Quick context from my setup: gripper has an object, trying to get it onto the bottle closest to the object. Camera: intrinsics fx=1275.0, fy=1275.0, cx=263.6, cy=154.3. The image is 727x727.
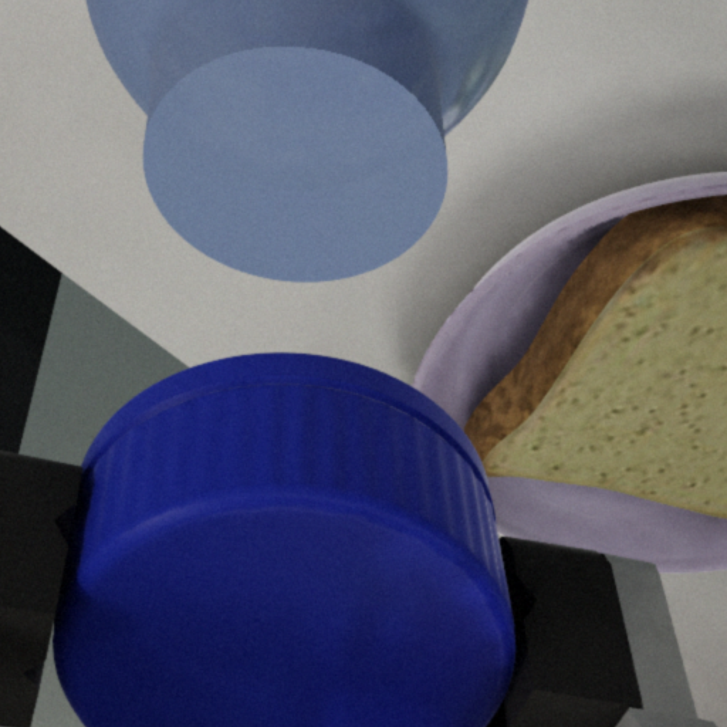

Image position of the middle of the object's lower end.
[281, 517]
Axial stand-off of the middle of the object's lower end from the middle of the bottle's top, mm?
35.4 mm
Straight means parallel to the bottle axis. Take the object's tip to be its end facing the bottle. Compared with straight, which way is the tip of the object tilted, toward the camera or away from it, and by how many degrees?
Away from the camera, 12°
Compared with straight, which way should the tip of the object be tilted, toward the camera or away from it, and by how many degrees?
Toward the camera, 12°
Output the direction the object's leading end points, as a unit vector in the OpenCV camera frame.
[0.01, -0.47, 0.88]
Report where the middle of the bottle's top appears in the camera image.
[293, 174]
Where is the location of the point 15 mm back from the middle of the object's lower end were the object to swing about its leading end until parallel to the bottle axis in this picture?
[274, 662]
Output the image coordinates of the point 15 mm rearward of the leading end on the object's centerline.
[282, 641]
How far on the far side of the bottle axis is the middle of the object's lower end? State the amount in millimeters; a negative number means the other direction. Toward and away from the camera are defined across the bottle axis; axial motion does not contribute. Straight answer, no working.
13.6
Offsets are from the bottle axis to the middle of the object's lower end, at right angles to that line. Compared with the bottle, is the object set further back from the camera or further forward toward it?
Further back
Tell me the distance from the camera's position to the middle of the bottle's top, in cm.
14.3 cm
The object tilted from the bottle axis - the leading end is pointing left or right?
Left
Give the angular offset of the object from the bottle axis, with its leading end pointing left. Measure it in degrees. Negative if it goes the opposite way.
2
